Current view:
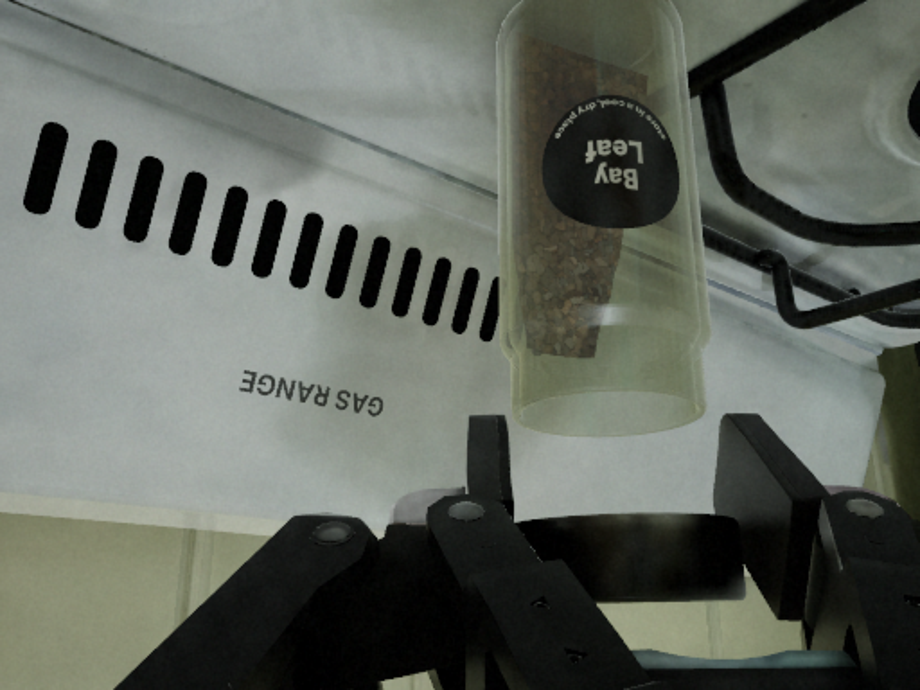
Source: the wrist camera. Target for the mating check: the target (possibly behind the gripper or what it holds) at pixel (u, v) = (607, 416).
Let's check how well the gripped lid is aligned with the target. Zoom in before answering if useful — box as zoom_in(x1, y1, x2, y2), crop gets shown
zoom_in(500, 330, 840, 670)
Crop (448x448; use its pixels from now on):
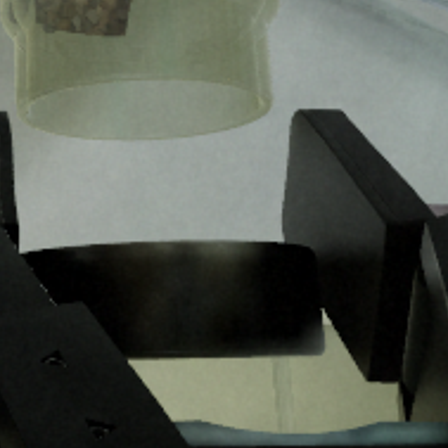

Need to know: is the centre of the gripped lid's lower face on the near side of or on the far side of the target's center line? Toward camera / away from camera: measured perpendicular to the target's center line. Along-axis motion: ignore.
near side

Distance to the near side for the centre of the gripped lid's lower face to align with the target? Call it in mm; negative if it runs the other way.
-3.1

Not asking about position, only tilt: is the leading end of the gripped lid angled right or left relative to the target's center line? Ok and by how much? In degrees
left, 1°

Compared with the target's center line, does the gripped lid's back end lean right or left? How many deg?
right, 1°

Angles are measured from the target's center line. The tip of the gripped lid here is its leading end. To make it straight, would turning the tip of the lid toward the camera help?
No

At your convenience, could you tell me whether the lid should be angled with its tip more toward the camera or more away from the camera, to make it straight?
Away
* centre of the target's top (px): (143, 113)
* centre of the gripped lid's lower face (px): (153, 255)
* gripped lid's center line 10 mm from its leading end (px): (158, 328)
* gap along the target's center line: 21.3 mm
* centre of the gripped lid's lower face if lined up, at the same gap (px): (150, 258)
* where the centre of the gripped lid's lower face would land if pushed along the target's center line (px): (146, 108)
